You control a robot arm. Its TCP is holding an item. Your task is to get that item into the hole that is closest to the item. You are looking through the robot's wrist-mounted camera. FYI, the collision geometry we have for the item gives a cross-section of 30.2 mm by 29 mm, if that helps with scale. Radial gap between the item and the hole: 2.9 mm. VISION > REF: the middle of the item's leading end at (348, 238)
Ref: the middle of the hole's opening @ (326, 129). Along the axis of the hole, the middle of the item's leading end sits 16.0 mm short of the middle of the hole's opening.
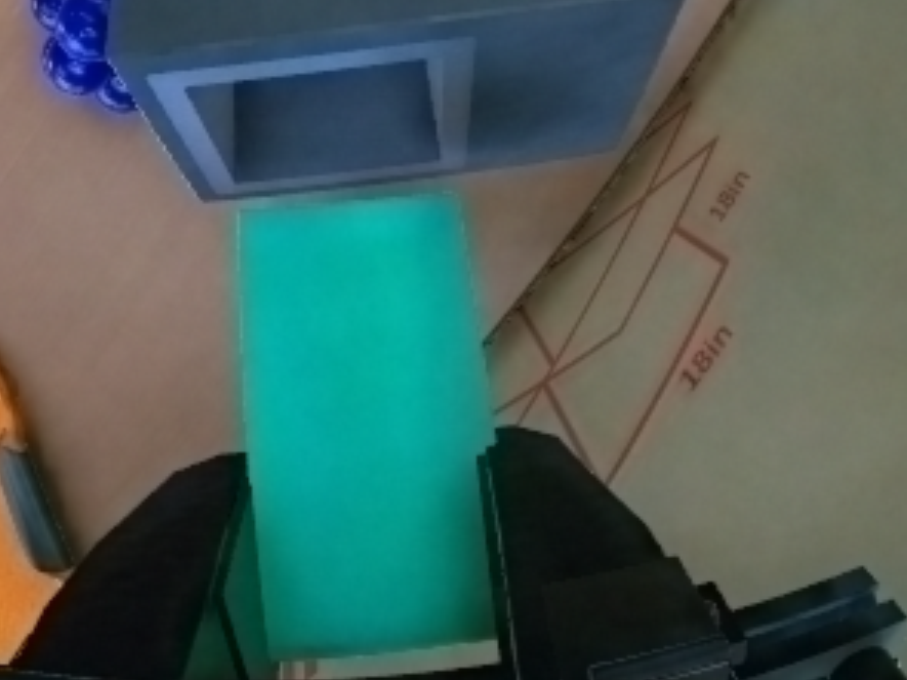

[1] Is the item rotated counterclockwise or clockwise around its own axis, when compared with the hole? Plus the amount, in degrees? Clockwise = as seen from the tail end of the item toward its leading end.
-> clockwise, 5 degrees
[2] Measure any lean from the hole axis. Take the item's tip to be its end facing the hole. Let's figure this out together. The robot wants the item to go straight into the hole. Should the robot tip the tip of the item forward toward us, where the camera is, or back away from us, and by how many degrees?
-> Forward toward us, 3 degrees.
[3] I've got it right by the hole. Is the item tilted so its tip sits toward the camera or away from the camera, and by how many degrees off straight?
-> Tip away from the camera, 3°
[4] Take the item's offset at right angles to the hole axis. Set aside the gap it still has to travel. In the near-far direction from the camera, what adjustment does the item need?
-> Move it nearer the camera.
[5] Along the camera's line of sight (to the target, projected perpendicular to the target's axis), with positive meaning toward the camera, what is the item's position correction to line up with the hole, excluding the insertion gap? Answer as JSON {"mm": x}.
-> {"mm": 5.9}
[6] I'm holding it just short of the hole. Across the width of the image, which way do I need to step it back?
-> To the left.
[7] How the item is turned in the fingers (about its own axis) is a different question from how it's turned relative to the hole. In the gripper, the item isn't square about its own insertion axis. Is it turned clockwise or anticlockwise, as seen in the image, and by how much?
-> clockwise, 8°
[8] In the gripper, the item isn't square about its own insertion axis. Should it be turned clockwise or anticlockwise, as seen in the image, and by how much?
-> anticlockwise, 8°
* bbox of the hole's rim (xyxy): [182, 56, 443, 183]
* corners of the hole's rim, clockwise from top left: (182, 87), (443, 56), (441, 160), (235, 183)
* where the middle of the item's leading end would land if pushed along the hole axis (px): (339, 144)
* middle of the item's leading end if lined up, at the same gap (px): (334, 226)
